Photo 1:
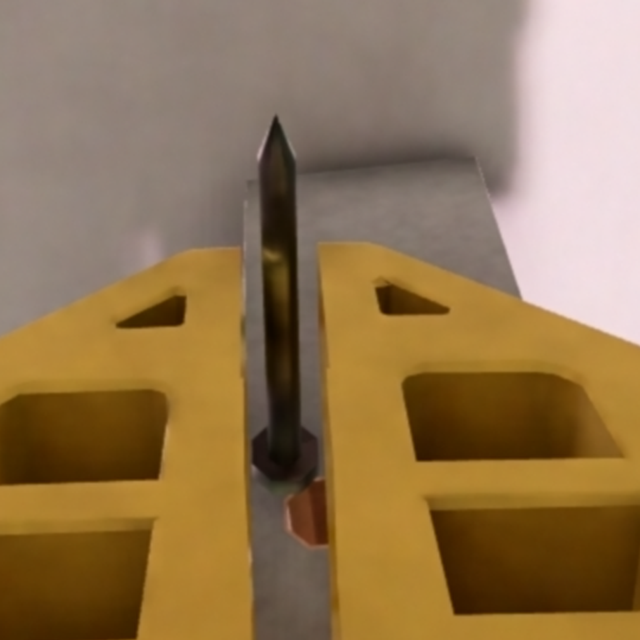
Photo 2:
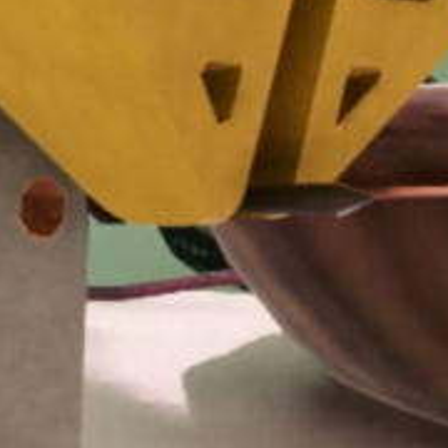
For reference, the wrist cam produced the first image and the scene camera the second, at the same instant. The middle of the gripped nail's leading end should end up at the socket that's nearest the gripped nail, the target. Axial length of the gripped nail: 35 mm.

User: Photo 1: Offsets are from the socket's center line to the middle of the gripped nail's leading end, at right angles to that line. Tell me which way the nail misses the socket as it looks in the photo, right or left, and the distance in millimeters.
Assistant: Left, 2.7 millimeters
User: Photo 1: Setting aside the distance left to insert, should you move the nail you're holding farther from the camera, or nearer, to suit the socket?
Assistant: Farther
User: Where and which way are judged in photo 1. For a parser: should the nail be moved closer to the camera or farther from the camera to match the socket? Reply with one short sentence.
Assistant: It should be moved farther from the camera.
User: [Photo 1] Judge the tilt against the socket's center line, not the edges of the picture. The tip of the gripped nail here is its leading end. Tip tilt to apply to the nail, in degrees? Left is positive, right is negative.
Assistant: -4.9°
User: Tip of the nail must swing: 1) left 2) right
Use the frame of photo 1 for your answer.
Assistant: 2
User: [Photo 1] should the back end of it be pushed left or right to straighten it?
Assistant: left
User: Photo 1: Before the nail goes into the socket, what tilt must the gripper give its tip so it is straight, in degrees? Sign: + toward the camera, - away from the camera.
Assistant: +4.9°
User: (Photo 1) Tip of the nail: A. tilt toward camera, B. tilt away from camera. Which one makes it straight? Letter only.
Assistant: A
